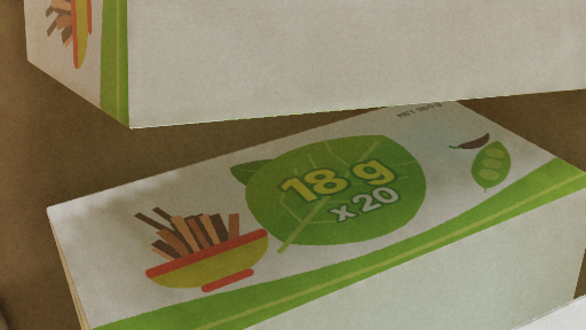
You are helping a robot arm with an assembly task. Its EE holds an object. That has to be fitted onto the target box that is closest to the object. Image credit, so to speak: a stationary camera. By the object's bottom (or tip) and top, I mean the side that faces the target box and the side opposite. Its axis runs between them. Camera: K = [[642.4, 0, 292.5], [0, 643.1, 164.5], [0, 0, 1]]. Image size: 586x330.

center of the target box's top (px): (322, 191)
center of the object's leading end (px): (339, 77)
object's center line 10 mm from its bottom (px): (342, 39)
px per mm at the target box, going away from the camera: 2.0
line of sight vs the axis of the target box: 56°
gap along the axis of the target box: 32 mm
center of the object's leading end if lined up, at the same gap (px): (320, 87)
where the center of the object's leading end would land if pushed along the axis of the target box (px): (340, 180)
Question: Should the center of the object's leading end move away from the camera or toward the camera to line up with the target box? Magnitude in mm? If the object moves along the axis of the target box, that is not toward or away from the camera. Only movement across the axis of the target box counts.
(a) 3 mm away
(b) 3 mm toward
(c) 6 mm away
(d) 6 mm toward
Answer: d
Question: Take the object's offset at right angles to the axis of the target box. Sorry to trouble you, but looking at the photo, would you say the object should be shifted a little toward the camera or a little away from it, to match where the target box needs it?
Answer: toward
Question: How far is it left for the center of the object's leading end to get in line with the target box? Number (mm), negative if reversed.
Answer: +5
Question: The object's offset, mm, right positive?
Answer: 5 mm
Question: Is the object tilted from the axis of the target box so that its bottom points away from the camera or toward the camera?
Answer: toward
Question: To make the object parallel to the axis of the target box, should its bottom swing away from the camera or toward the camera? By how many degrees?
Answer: 14° away
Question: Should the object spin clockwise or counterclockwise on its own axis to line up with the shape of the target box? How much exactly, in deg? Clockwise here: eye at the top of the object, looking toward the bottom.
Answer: 5° clockwise
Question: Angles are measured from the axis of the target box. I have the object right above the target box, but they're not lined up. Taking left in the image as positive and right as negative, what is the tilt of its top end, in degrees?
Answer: -5°
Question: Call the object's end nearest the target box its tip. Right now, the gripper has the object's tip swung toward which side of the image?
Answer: Left
